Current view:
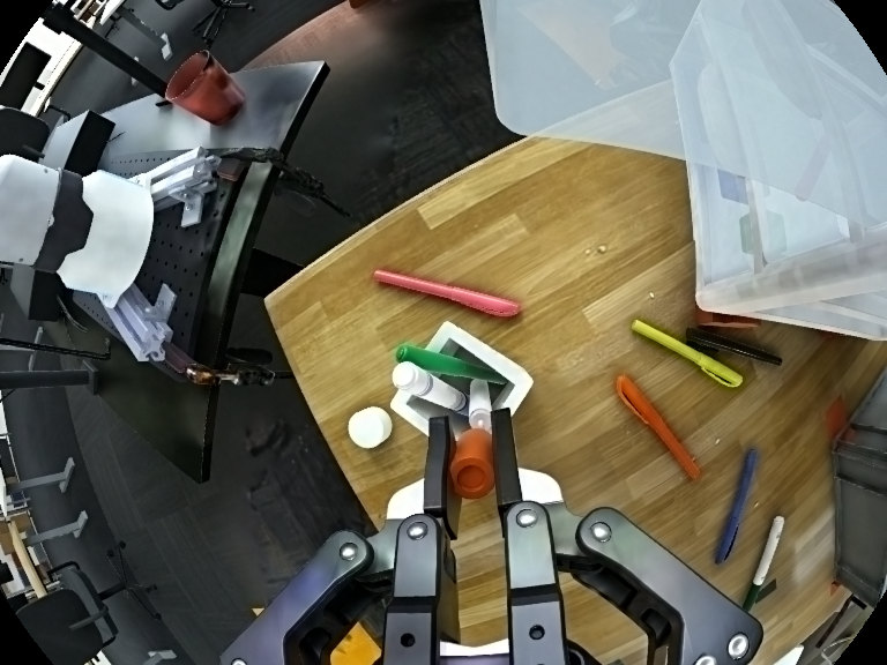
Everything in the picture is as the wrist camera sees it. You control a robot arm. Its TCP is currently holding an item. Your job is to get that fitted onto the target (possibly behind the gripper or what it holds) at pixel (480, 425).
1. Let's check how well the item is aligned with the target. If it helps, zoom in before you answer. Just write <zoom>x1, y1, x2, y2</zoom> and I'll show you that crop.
<zoom>400, 360, 520, 480</zoom>
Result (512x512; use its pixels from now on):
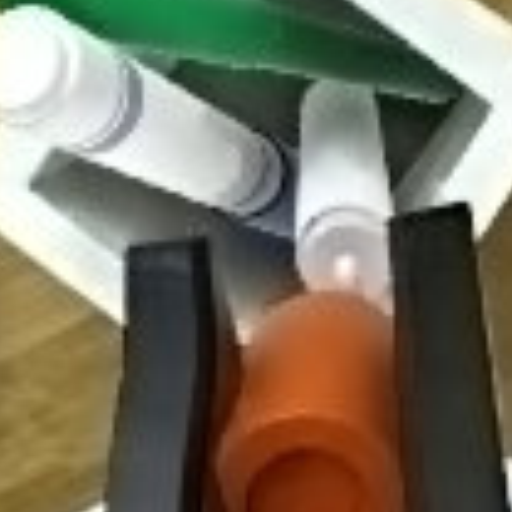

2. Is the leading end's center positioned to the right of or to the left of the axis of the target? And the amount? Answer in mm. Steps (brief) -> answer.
Leading end at (327, 372), target at (346, 278)
Gap along the axis ≈ 59.9 mm
Pushed straight on, it lands at (361, 247)
Its miss has a component of 15.0 px to the right
Scale that way ≈ 7.64 px/mm
Offset = 15.0 / 7.64 = 2.0 mm
Answer: Right, 2.0 mm

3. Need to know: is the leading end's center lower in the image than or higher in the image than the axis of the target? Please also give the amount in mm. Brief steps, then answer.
Leading end at (327, 372), target at (346, 278)
Gap along the axis ≈ 59.9 mm
Pushed straight on, it lands at (361, 247)
Its miss has a component of 30.8 px toward the top of the picture
Scale that way ≈ 7.42 px/mm
Offset = 30.8 / 7.42 = 4.2 mm
Answer: Higher, 4.2 mm
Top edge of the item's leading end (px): (328, 289)
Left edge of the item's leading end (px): (240, 370)
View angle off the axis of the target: 13°
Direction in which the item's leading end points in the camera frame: [0.13, 0.03, 0.99]
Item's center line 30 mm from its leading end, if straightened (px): (295, 482)
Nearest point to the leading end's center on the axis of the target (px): (305, 414)
